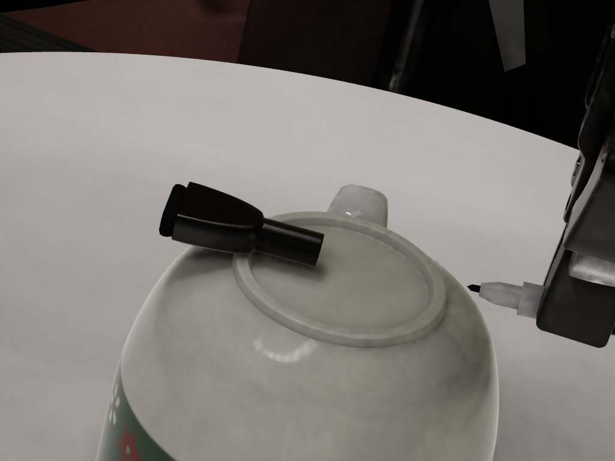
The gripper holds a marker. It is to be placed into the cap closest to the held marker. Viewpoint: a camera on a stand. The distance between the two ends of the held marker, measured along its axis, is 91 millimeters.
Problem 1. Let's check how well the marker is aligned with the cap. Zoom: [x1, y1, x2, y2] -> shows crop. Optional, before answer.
[250, 30, 610, 390]
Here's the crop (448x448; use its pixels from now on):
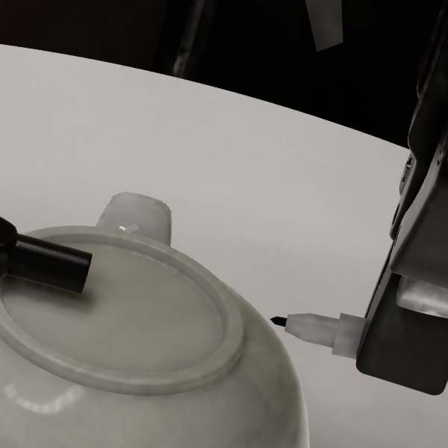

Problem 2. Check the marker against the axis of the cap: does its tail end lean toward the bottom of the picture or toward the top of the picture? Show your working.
Leading end at (269, 318)
10 mm back along its center line: (311, 328)
If it were straight, that would be at (310, 330)
The difference has a component of 2.1 px toward the top of the picture
At about 4.25 px/mm, that's 2.1 / 4.25 = 0.5 mm
Its tail end leans asin(0.5 / 10) = 3° that way, so its leading end points toward the bottom of the picture
So: up

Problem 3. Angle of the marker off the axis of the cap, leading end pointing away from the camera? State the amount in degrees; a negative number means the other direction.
+3
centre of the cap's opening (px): (87, 274)
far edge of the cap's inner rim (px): (87, 274)
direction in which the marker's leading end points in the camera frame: [-0.97, -0.21, 0.07]
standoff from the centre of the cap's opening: 44.2 mm
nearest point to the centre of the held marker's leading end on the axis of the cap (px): (268, 323)
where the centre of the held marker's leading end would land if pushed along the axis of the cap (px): (88, 269)
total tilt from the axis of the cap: 4°
